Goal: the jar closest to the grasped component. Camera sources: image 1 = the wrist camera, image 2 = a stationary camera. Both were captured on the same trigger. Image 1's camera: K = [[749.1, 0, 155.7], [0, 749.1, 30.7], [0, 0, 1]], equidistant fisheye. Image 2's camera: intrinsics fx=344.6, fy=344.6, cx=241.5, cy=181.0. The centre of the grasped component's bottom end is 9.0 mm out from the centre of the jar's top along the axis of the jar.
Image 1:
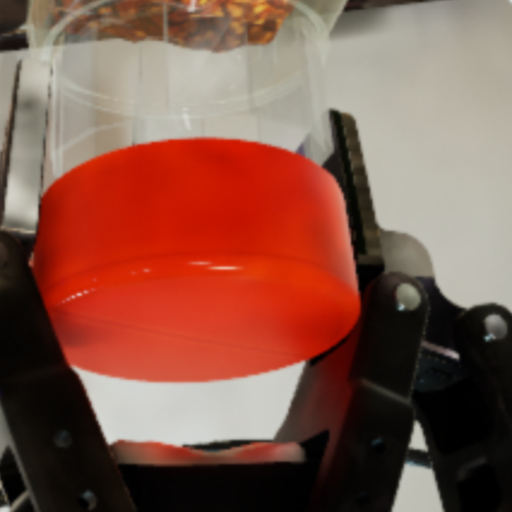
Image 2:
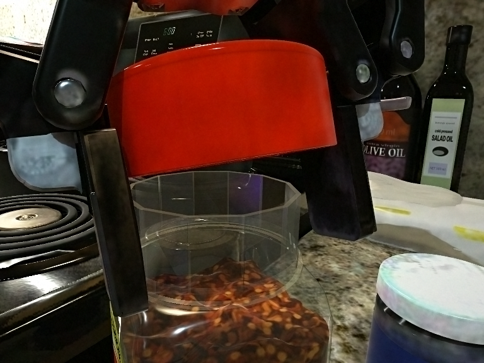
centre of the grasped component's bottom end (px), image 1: (190, 225)
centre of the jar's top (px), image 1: (191, 165)
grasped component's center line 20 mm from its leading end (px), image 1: (194, 327)
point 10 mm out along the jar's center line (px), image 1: (193, 220)
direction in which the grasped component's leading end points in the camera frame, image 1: [-0.02, -0.72, 0.69]
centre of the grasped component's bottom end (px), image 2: (229, 162)
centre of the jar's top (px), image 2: (212, 188)
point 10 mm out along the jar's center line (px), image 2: (212, 154)
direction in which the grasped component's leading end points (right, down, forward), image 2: [0.16, 0.99, 0.05]
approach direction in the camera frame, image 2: [-0.02, 0.97, 0.24]
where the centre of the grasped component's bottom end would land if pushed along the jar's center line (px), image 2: (229, 194)
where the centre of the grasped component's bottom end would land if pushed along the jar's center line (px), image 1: (187, 178)

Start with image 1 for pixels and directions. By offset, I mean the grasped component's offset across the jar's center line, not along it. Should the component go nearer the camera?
Yes

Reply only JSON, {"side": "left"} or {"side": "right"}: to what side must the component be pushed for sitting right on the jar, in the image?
{"side": "right"}

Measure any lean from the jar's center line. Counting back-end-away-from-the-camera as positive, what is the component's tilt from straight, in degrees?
-15 degrees

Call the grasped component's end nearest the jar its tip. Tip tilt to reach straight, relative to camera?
15° toward the camera.

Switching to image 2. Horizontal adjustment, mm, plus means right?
-4.5 mm

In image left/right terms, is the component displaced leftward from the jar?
No
